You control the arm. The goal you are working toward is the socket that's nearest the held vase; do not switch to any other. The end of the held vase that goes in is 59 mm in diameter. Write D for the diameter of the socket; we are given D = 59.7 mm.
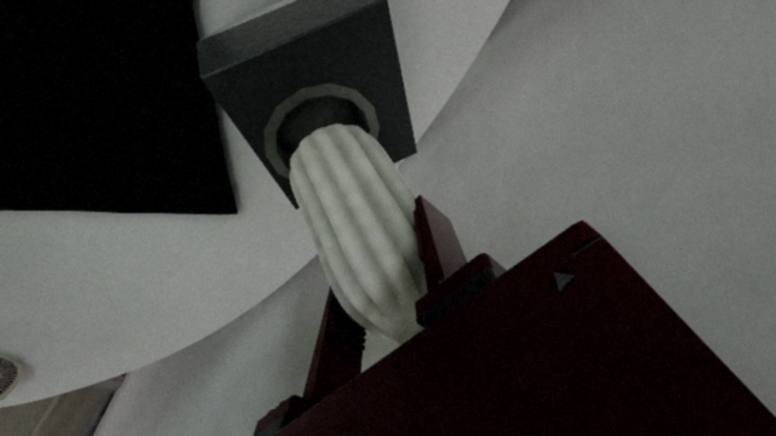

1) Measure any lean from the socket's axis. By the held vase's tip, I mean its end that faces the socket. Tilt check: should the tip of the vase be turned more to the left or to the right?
right
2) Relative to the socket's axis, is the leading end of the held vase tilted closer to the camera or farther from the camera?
closer
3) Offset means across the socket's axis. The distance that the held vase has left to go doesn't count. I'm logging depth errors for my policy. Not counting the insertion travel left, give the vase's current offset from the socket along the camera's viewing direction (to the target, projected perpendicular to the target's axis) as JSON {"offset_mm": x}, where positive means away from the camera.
{"offset_mm": 4.7}
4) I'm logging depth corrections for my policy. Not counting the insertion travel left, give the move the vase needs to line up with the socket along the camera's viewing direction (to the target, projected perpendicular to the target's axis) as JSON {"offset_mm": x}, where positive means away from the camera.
{"offset_mm": -4.7}
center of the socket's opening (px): (324, 140)
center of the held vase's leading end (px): (329, 153)
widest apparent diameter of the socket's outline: 96 px
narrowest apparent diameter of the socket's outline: 80 px
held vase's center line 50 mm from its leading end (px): (362, 214)
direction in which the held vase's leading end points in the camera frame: [-0.45, -0.76, 0.46]
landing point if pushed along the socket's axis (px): (326, 146)
